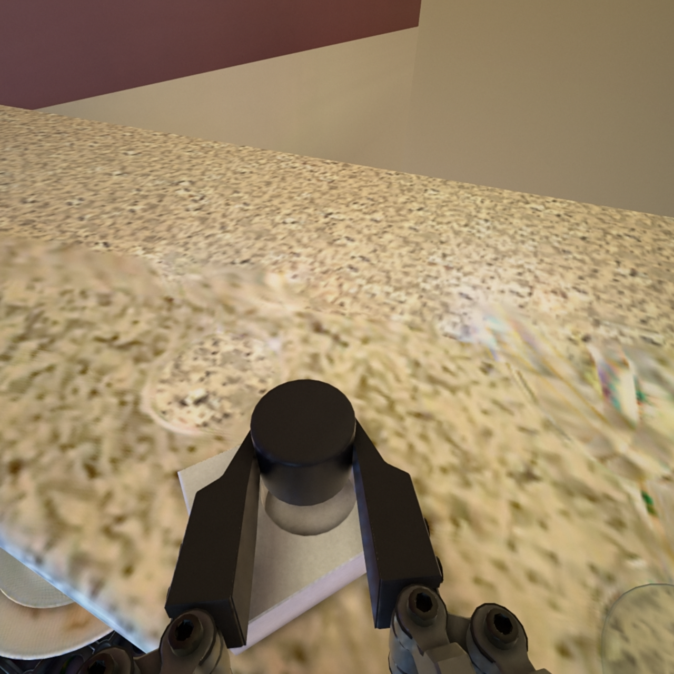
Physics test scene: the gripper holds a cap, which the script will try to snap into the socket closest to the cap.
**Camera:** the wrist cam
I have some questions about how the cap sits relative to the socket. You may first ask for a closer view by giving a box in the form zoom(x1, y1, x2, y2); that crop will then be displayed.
zoom(220, 370, 410, 560)
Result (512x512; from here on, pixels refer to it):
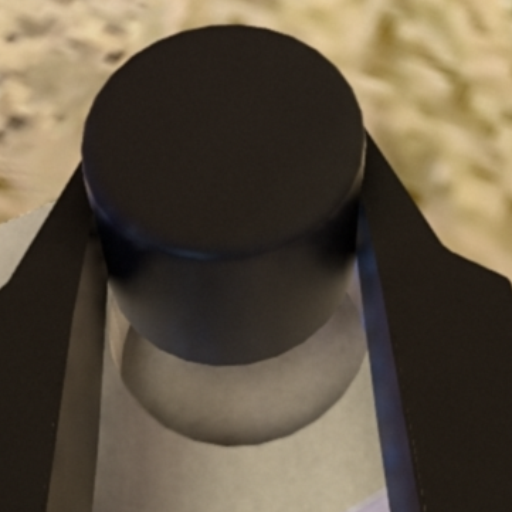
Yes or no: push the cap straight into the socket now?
Yes. It's lined up and straight, so slide it straight in.
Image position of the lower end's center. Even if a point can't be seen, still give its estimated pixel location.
(232, 242)
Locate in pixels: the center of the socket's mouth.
(241, 306)
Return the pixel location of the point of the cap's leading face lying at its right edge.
(355, 228)
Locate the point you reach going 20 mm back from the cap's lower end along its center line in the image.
(225, 146)
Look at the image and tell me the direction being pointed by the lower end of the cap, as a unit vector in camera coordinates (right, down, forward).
[-0.01, 0.75, 0.66]
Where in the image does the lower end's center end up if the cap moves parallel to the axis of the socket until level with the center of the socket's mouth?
(237, 307)
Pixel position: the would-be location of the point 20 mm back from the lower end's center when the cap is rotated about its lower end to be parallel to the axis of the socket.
(224, 149)
